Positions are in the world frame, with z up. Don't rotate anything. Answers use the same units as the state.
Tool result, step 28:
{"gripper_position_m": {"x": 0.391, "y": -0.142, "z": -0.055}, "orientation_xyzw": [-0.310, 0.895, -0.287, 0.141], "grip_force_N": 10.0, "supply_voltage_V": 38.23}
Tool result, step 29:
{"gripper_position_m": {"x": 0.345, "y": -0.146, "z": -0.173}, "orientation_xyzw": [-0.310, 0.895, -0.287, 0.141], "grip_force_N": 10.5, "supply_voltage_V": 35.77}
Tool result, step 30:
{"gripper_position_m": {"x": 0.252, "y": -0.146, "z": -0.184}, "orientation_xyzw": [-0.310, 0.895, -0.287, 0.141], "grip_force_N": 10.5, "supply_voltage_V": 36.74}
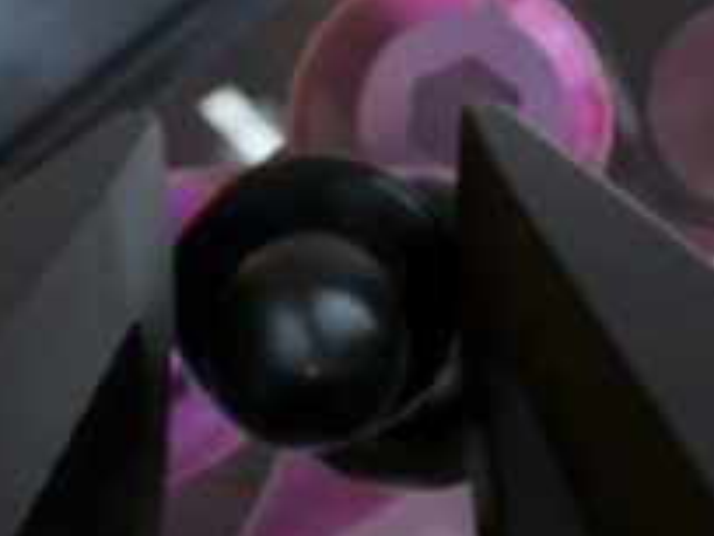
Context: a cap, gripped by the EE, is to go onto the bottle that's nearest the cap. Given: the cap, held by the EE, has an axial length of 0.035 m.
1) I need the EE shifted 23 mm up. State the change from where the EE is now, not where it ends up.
{"x": 0.000, "y": 0.000, "z": 0.023}
